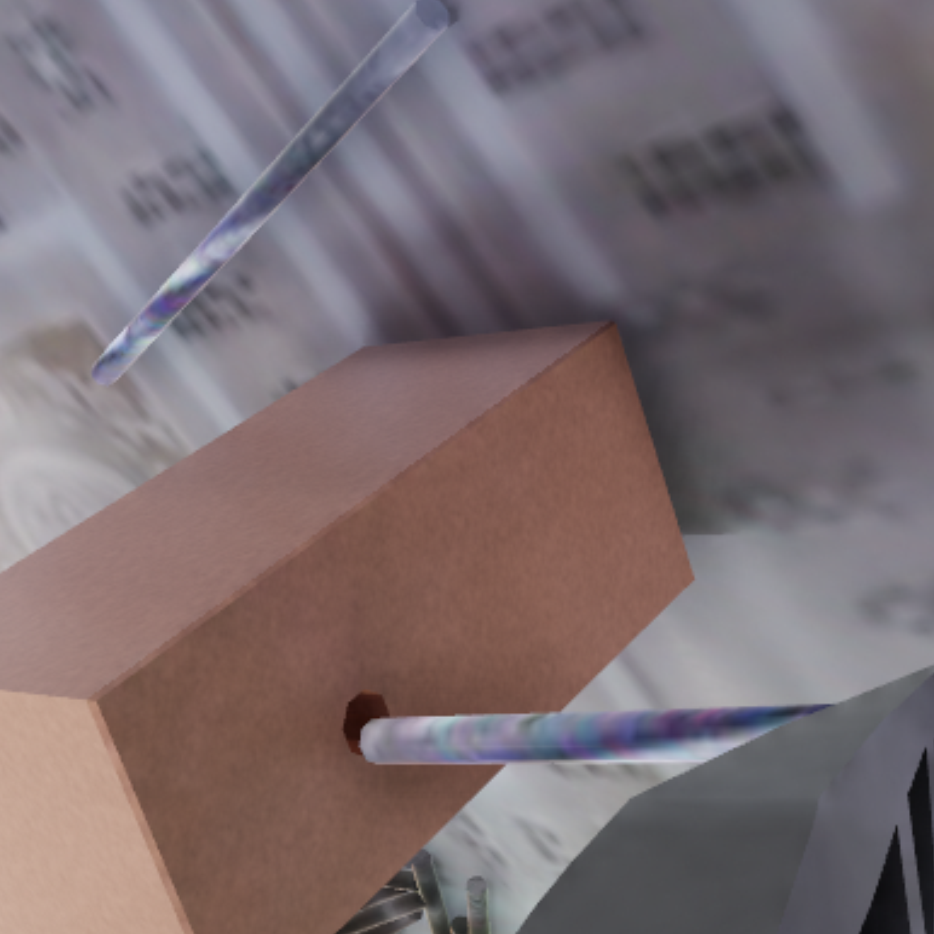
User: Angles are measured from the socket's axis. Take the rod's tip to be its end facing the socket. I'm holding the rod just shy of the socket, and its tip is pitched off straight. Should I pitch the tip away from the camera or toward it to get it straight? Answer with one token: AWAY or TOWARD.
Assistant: TOWARD

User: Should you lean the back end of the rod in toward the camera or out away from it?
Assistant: away

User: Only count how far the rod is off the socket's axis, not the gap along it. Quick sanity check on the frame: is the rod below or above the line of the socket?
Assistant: Below

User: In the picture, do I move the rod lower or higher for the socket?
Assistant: Move it higher in the picture.

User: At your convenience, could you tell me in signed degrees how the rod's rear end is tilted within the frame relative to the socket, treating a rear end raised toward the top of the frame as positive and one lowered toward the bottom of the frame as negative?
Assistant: +5.4°

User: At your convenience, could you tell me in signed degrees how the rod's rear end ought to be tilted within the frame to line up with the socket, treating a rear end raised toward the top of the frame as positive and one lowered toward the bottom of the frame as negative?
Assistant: -5.4°
